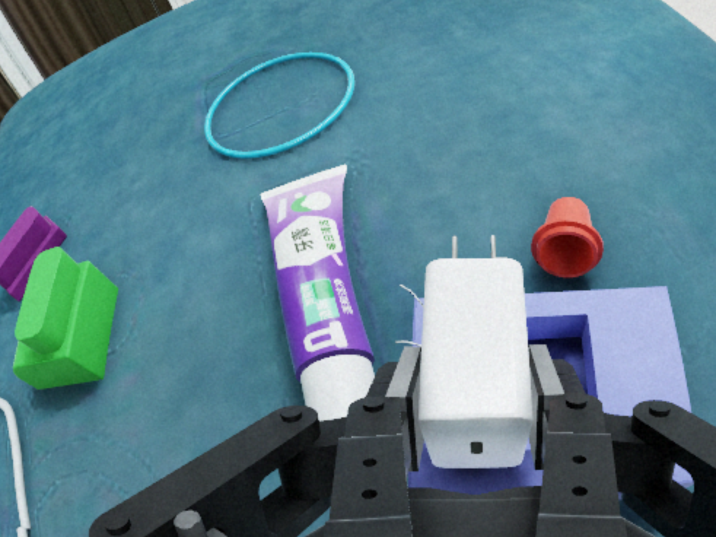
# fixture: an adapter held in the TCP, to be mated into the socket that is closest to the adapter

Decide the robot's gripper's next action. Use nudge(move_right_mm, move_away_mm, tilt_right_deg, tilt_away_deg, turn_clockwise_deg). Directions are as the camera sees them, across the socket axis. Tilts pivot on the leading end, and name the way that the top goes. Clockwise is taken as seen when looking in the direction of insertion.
nudge(27.8, 9.8, -3, -5, 0)
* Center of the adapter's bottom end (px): [476, 400]
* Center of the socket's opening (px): [553, 379]
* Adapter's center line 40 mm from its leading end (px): [474, 347]
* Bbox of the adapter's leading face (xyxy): [438, 337, 516, 468]
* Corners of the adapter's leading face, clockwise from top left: [441, 338], [510, 337], [516, 467], [438, 468]
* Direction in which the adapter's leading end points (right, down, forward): [0.00, 0.59, 0.81]
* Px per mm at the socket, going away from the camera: 2.5
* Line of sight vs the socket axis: 20 deg
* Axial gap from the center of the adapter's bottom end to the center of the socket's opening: 4.8 mm
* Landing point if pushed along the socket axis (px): [477, 403]
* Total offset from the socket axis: 29.5 mm
